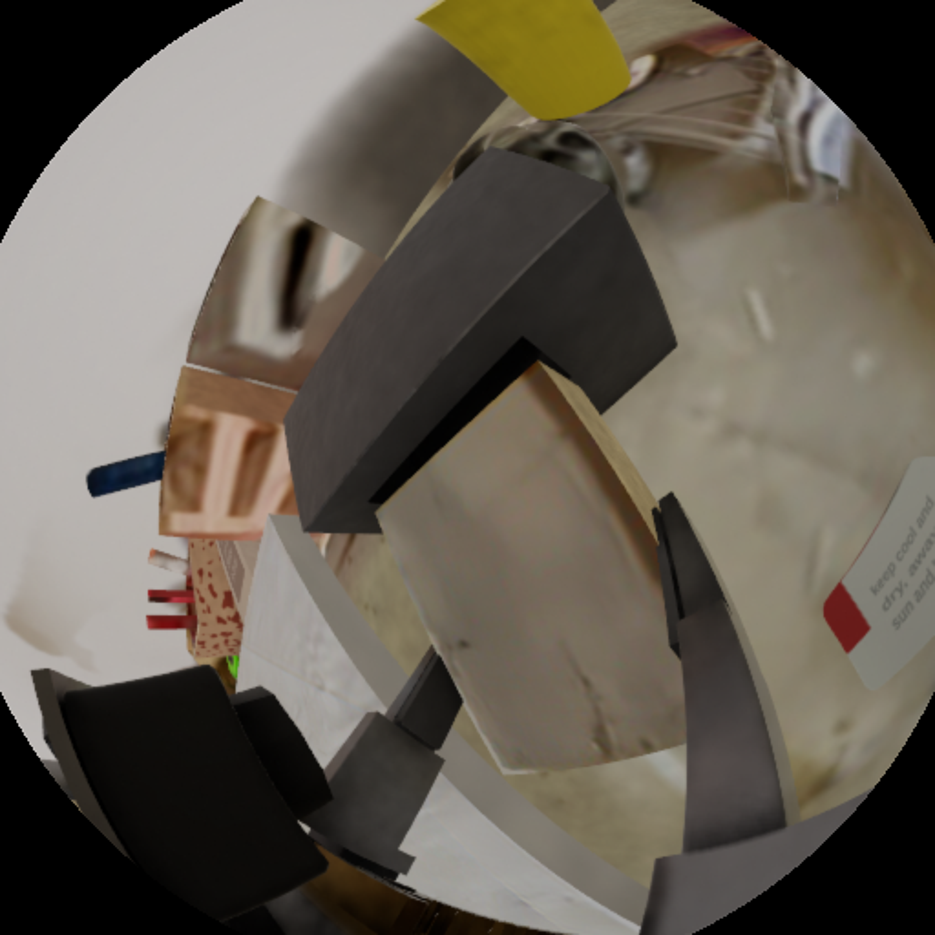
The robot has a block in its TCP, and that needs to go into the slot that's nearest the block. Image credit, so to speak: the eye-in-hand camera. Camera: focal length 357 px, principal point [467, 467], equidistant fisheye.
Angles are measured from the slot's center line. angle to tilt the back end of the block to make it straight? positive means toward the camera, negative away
+7°

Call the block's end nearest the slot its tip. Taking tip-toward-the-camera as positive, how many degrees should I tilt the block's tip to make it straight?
-7 degrees

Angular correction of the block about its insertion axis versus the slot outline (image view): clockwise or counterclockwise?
clockwise

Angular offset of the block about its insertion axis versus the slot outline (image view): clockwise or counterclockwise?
counterclockwise
